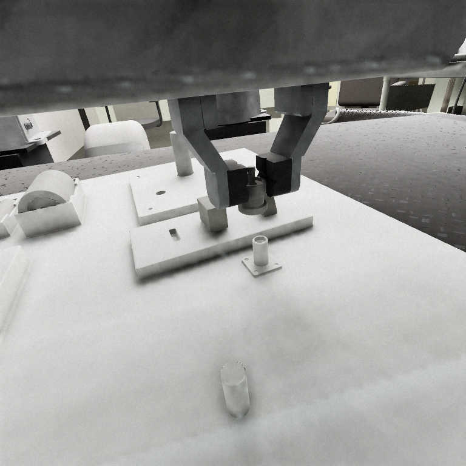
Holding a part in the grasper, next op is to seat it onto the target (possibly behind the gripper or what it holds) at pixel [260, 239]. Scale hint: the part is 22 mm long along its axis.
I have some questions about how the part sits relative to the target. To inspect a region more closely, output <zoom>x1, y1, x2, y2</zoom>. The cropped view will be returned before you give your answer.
<zoom>200, 150, 320, 270</zoom>
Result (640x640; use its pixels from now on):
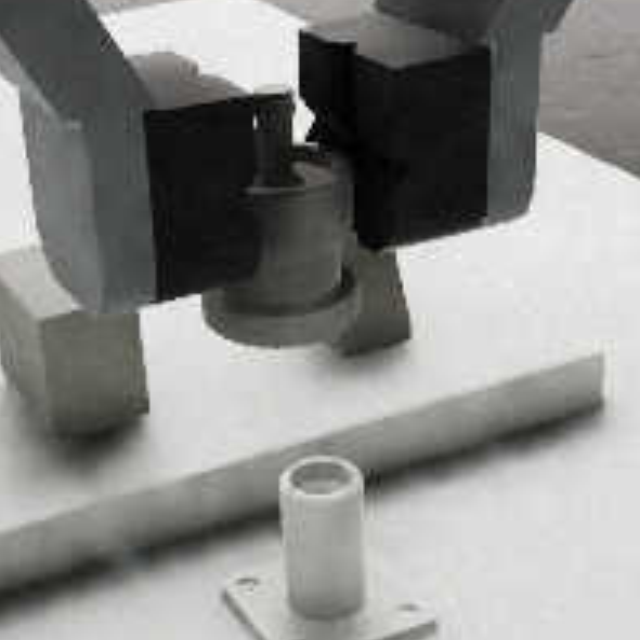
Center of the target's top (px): (320,477)
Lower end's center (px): (280,314)
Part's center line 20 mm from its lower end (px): (273,110)
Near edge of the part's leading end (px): (281,350)
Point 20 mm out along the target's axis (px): (312,297)
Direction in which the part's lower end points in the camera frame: [0.07, 0.85, 0.52]
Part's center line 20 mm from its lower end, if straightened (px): (268,110)
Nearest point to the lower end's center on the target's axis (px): (313,318)
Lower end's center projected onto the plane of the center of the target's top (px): (290,471)

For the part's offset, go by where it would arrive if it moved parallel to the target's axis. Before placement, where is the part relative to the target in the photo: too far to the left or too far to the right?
It's too far to the left.

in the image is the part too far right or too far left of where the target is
too far left

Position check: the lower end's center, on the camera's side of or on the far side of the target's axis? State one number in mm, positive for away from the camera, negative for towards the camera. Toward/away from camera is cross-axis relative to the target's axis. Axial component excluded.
1.3

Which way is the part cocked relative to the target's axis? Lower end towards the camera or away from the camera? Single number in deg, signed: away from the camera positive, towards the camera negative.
0
